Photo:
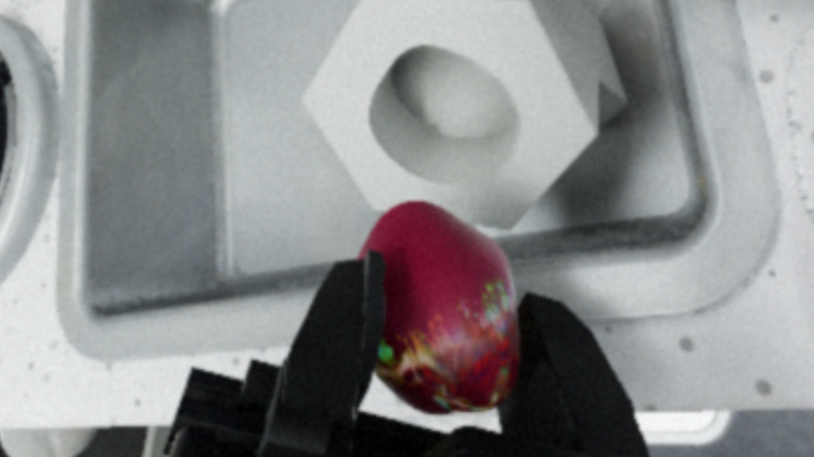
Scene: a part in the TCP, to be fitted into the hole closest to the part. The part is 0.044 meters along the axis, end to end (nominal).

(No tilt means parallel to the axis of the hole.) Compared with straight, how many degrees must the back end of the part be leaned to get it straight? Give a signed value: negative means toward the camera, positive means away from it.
+14.7°

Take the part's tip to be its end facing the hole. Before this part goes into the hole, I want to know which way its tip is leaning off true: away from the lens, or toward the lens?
Away from the lens

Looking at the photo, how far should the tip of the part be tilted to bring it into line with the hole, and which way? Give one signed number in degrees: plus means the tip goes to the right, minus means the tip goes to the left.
12.1°

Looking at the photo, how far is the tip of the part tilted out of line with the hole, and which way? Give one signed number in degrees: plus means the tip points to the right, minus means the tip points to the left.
-12.1°

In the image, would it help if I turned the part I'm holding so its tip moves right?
Yes

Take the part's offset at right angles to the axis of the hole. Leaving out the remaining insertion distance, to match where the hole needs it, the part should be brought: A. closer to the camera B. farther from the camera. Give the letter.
A

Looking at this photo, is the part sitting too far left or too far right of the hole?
It's sitting too far right.

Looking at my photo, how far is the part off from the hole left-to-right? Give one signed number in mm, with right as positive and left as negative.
+9.7 mm

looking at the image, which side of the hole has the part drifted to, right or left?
right
